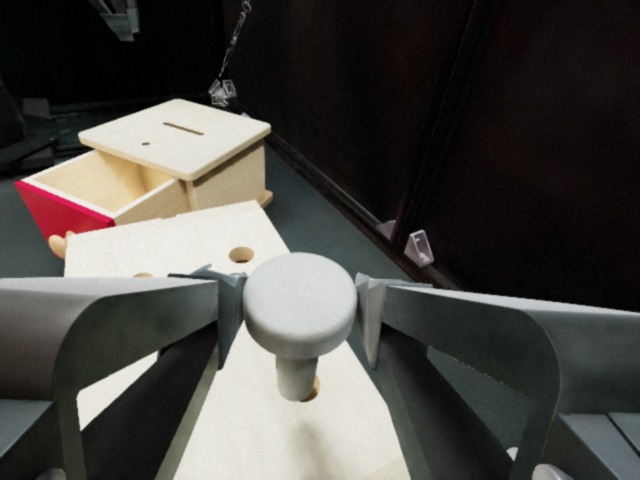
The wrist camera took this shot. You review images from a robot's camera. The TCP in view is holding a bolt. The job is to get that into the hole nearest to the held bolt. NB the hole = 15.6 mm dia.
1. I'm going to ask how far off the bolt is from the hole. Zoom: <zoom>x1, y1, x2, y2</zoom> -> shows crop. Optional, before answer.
<zoom>200, 270, 400, 470</zoom>
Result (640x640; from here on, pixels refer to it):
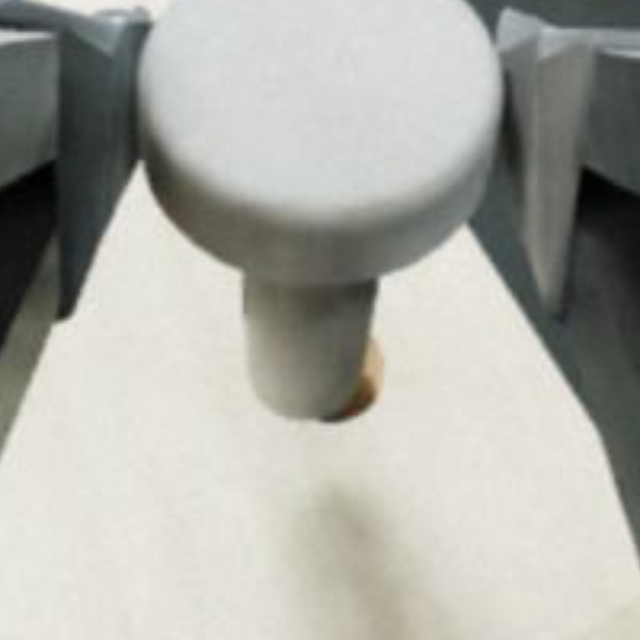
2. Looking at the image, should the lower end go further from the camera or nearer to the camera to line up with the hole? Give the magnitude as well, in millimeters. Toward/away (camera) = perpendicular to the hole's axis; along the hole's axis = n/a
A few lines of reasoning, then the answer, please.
Lower end at [305, 364], hole at [330, 367]
Gap along the axis ≈ 21.0 mm
Pushed straight in, it lands at [298, 440]
Its miss has a component of 75.1 px nearer to the camera
Scale that way ≈ 7.16 px/mm
Offset = 75.1 / 7.16 = 10.5 mm
Answer: further, 10.5 mm
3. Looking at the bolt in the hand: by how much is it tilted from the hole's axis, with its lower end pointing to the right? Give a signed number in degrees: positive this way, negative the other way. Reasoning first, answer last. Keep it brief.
Lower end at [305, 364]
50 mm back along its center line: [321, 94]
If it were straight, that would be at [329, 101]
The difference has a component of 8.5 px to the left
At about 10.66 px/mm, that's 8.5 / 10.66 = 0.8 mm
Its rear end leans asin(0.8 / 50) = 1° that way, so its lower end points to the right
Answer: 1
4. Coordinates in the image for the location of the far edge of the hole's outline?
[335, 316]
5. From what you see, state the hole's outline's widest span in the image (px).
109 px
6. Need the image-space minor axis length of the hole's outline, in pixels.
105 px
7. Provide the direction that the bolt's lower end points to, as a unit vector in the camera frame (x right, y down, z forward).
[-0.08, 0.77, 0.63]
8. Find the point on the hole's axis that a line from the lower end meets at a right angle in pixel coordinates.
[340, 289]
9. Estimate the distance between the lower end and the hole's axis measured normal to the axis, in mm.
11.0 mm
